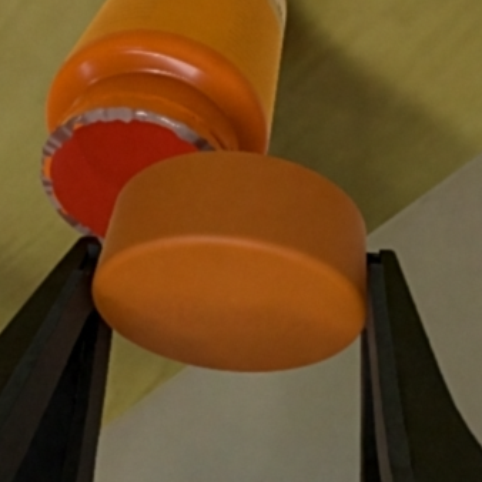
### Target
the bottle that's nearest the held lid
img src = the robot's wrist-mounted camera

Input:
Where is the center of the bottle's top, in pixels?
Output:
(136, 190)

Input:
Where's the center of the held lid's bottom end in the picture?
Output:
(240, 233)

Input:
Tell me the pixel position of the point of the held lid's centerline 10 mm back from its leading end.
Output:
(234, 276)

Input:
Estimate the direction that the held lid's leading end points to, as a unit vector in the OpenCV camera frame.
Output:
[0.06, -0.73, 0.68]

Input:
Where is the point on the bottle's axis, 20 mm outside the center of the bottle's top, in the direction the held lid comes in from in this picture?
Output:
(109, 261)

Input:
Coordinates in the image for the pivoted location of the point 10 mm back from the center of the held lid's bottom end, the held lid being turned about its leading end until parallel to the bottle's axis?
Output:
(234, 271)

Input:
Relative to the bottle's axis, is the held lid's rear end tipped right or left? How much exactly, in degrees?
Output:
right, 2 degrees

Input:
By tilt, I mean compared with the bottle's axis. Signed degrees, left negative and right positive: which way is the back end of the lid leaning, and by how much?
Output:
+2°

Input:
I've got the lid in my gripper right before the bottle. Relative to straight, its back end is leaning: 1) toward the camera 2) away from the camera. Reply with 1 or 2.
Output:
2

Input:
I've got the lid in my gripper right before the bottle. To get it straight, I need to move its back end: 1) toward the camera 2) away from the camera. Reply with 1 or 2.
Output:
1
